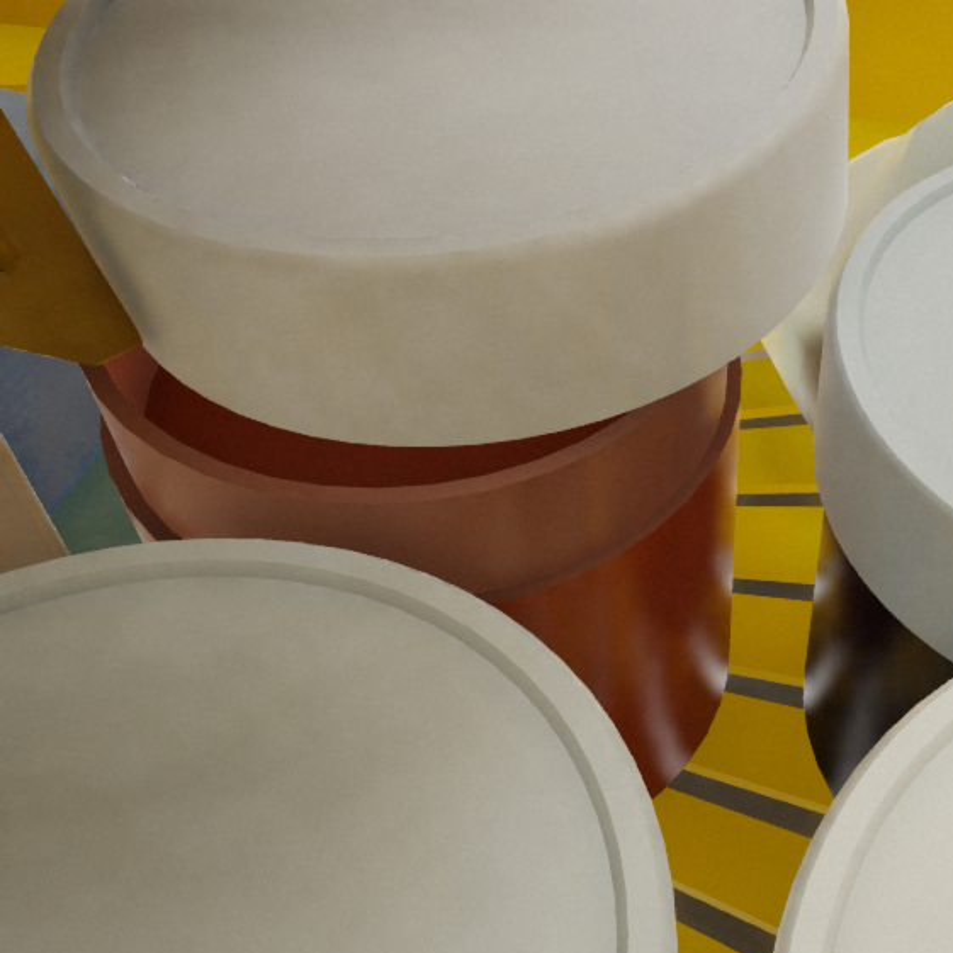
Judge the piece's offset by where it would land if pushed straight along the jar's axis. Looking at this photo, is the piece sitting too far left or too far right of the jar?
It's sitting too far right.

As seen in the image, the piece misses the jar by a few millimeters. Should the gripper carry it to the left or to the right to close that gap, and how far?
To the left, 6.5 mm

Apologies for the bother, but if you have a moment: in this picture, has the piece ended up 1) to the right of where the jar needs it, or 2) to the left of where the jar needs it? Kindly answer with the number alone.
1

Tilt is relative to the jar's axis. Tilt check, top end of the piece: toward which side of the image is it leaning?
Left

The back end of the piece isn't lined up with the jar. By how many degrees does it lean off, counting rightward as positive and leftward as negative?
-4.6°

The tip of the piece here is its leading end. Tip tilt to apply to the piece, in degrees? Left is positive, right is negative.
+4.6°

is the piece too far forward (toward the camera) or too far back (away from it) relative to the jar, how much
too far back, 1.6 mm

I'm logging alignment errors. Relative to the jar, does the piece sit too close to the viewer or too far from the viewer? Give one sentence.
It sits too far from the viewer.
